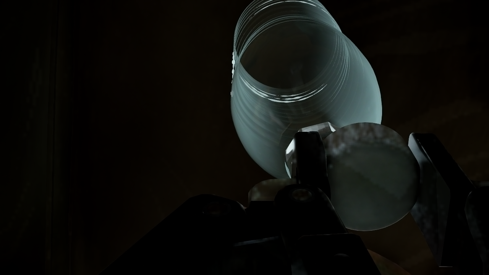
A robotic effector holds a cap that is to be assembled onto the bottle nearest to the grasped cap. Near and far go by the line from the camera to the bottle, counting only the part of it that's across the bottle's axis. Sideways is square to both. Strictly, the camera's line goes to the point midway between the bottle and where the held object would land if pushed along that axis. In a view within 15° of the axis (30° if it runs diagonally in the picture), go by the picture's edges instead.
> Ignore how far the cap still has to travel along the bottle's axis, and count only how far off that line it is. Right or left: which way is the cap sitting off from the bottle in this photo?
right

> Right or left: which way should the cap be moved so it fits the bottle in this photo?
left

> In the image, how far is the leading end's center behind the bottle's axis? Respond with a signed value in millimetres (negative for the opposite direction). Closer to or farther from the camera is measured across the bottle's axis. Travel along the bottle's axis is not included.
-3.5

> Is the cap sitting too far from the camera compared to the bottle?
No

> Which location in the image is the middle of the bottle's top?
(324, 166)

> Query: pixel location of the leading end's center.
(361, 168)

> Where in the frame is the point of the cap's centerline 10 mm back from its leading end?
(367, 184)

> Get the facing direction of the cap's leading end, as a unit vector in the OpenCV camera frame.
[0.02, -0.40, 0.91]

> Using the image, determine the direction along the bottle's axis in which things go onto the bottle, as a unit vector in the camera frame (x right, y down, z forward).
[0.00, -0.38, 0.93]

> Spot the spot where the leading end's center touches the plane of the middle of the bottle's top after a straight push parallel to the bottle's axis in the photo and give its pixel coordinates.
(352, 146)

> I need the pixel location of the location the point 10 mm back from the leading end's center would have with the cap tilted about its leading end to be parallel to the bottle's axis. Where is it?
(368, 183)

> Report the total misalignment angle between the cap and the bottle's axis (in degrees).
1.7
